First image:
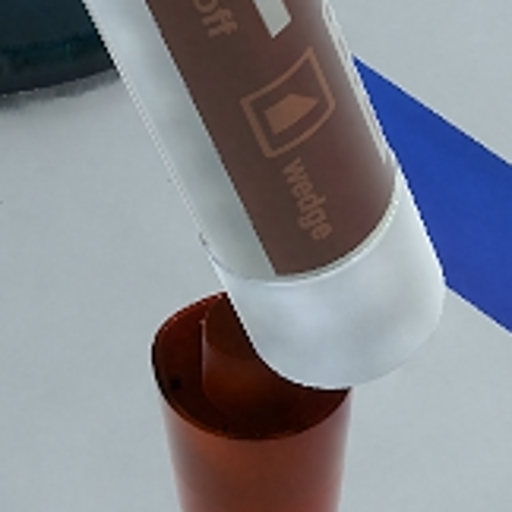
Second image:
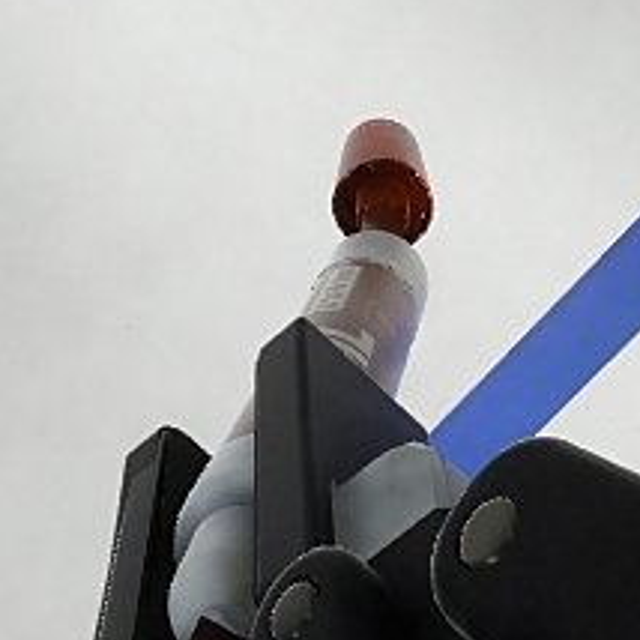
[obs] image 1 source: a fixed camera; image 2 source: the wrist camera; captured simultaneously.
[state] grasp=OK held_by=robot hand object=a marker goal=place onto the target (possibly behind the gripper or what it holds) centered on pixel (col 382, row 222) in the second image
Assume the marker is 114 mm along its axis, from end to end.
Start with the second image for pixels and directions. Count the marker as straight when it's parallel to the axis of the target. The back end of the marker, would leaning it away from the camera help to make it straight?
Yes
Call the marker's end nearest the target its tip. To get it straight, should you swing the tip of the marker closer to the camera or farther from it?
closer
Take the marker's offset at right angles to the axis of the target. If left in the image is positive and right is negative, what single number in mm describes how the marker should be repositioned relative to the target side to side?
-1.2 mm
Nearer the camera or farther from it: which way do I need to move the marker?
Nearer the camera.
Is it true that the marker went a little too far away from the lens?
Yes
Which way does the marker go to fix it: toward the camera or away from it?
Toward the camera, 8.4 mm.
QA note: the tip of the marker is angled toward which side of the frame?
Right
